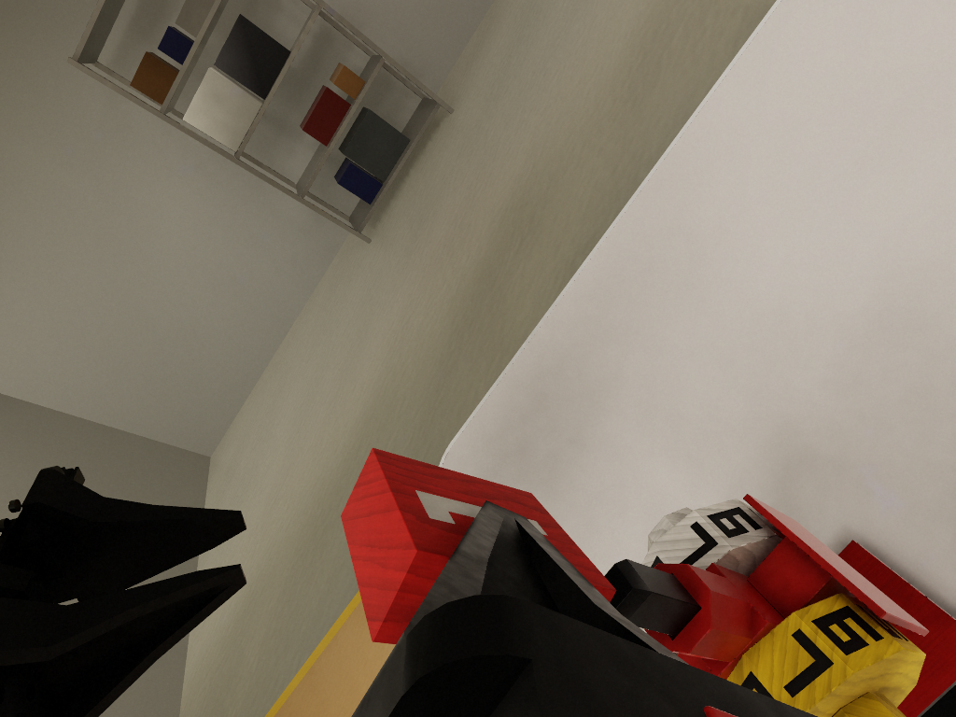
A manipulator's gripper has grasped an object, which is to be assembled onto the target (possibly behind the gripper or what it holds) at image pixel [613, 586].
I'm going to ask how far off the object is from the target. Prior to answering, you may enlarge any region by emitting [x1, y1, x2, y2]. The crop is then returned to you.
[430, 457, 690, 717]
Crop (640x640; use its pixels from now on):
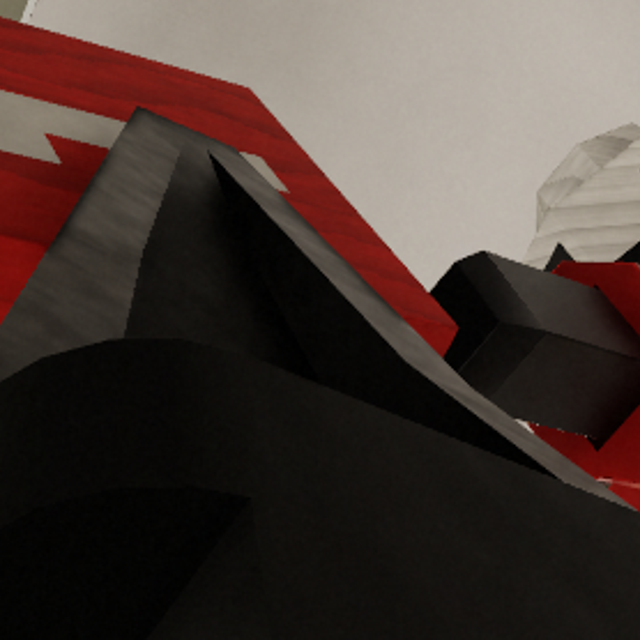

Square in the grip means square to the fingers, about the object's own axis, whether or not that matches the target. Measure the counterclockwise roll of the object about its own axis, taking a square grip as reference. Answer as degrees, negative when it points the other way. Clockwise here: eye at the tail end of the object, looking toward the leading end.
10

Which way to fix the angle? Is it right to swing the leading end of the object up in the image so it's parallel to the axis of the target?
no

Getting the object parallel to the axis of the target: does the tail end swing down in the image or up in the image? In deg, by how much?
up, 3°

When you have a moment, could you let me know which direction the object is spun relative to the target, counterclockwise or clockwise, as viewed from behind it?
Counterclockwise

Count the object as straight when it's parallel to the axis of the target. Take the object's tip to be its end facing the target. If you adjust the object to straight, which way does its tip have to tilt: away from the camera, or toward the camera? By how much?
Away from the camera, 7 degrees

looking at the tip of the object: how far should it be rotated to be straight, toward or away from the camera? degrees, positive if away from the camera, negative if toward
+7°
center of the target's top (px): x=452, y=318
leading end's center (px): x=298, y=273
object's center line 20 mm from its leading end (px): x=132, y=238
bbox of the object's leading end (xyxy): [176, 86, 461, 512]
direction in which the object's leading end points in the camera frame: [0.83, 0.34, 0.45]
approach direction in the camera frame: [0.75, 0.40, 0.53]
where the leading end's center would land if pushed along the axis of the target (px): x=452, y=318
